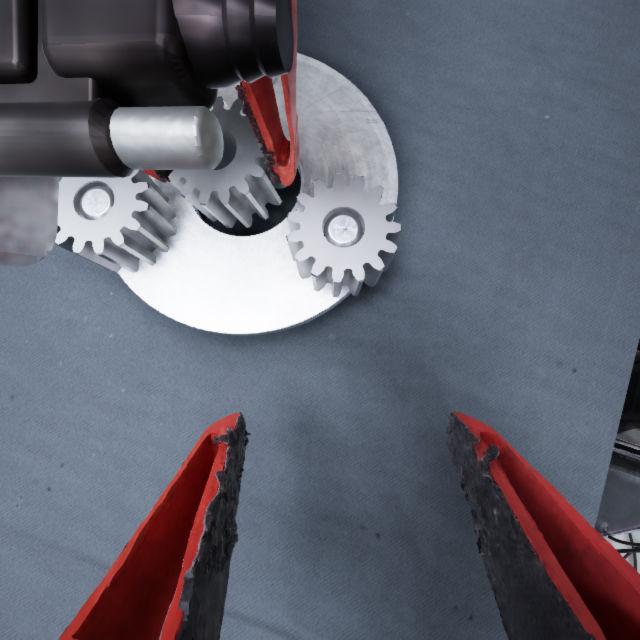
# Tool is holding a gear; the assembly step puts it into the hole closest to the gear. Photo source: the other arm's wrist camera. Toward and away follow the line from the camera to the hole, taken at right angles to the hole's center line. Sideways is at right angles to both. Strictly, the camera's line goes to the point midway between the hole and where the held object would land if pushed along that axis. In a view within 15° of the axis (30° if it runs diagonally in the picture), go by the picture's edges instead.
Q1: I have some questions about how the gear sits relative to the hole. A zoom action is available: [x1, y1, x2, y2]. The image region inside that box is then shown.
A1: [130, 70, 340, 280]
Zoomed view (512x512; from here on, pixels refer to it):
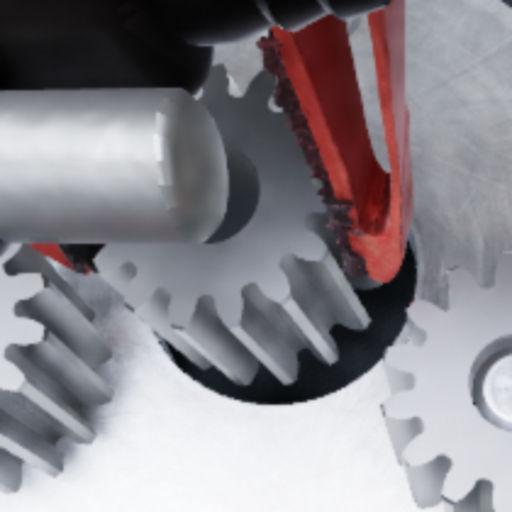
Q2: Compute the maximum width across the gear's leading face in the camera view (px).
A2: 237 px
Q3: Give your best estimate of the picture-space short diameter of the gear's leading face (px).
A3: 215 px
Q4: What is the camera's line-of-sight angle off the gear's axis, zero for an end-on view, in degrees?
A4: 32 deg
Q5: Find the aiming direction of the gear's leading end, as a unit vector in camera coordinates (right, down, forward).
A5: [0.14, 0.09, 0.99]
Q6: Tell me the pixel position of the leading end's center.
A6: [270, 272]
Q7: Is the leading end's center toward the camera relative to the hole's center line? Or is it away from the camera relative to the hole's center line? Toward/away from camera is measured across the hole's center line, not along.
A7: Toward
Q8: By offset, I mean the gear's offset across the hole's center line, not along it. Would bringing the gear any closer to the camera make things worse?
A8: Yes
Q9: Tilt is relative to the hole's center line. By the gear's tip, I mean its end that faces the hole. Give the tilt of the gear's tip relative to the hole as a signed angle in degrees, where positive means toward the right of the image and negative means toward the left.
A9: +7°
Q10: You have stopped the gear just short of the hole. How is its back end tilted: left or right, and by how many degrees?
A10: Left, 7°
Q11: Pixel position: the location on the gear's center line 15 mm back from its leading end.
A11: [238, 230]
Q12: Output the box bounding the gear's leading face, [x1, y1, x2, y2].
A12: [159, 160, 385, 386]
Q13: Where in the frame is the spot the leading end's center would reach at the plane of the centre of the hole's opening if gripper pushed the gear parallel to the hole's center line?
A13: [275, 283]
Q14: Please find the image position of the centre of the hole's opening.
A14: [279, 272]
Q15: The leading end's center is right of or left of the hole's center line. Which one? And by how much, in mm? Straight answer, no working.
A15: Left, 1.5 mm
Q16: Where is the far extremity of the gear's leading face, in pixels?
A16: [226, 173]
